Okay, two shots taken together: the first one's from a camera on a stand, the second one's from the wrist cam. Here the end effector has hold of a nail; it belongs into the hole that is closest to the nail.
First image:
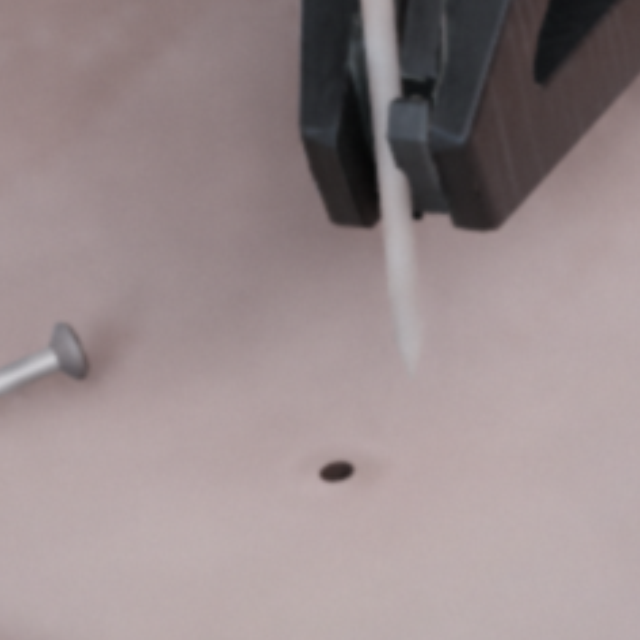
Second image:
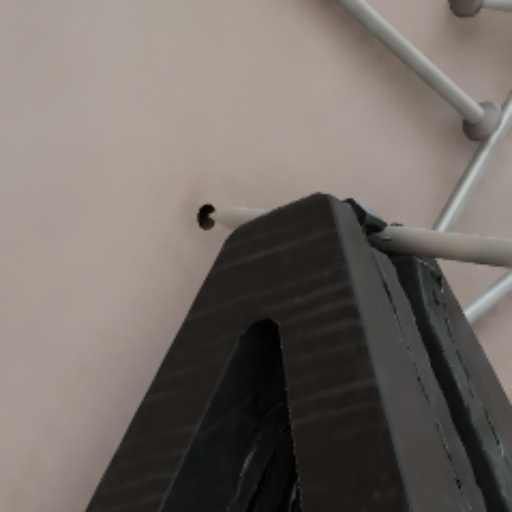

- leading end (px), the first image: [411, 377]
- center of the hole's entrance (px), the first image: [336, 471]
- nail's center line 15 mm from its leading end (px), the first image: [394, 182]
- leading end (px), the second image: [210, 215]
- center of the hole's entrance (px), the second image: [207, 217]
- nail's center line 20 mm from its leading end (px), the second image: [376, 236]
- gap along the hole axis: 7.1 mm
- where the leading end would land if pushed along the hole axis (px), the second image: [155, 209]
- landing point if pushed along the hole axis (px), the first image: [428, 462]
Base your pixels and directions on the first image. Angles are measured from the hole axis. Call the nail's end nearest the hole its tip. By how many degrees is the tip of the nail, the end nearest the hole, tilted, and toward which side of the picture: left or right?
5° to the left
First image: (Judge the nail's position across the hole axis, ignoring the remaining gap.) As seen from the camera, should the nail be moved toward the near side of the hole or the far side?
far
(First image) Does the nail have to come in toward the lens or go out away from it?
out
